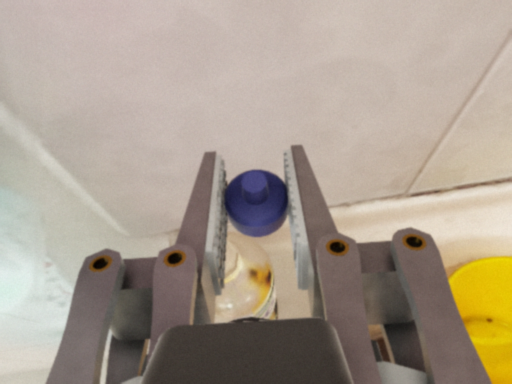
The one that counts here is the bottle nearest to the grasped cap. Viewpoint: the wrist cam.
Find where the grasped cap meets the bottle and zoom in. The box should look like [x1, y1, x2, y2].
[160, 100, 360, 300]
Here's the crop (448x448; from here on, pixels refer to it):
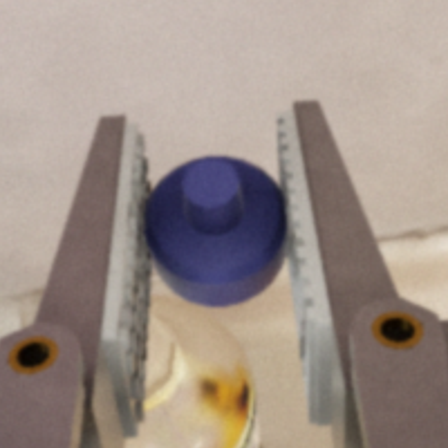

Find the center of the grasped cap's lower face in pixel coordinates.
(218, 242)

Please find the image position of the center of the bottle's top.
(128, 351)

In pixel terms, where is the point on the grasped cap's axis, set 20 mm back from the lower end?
(211, 188)

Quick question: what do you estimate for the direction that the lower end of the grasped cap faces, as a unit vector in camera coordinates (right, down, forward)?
[0.06, 0.47, 0.88]

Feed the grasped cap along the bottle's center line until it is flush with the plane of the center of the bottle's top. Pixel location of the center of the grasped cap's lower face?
(230, 313)

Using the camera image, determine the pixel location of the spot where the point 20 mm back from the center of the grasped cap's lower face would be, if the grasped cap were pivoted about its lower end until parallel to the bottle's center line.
(210, 192)

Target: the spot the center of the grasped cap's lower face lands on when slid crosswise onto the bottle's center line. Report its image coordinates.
(93, 287)

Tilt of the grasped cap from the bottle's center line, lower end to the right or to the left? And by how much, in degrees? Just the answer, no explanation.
Left, 1°

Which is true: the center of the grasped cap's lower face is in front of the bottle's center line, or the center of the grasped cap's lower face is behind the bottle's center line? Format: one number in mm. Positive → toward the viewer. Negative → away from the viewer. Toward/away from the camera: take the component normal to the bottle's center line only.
-0.4

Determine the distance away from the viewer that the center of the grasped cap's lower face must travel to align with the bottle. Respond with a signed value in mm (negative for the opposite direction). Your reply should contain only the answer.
-0.4

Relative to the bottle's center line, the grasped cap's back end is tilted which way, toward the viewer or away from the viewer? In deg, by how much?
Away, 2°
